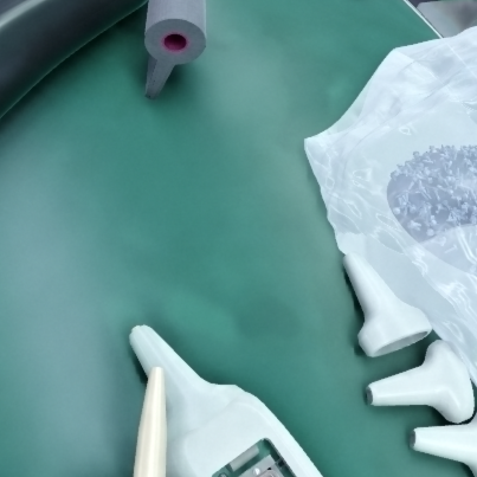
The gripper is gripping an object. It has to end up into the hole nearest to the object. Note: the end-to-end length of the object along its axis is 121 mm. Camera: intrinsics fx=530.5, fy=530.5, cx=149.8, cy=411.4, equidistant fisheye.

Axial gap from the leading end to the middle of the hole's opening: 0.1184 m
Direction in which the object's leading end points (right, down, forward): [0.07, -0.99, 0.07]
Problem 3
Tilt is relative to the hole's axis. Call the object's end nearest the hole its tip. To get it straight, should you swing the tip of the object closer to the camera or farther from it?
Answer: farther
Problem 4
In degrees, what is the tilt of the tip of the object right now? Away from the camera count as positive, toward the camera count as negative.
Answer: -10.6°
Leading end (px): (157, 368)
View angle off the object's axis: 81.1°
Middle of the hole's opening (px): (175, 42)
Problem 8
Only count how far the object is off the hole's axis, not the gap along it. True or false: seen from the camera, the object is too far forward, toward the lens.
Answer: True
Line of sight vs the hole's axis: 35.3°
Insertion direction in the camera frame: [0.05, -0.97, 0.25]
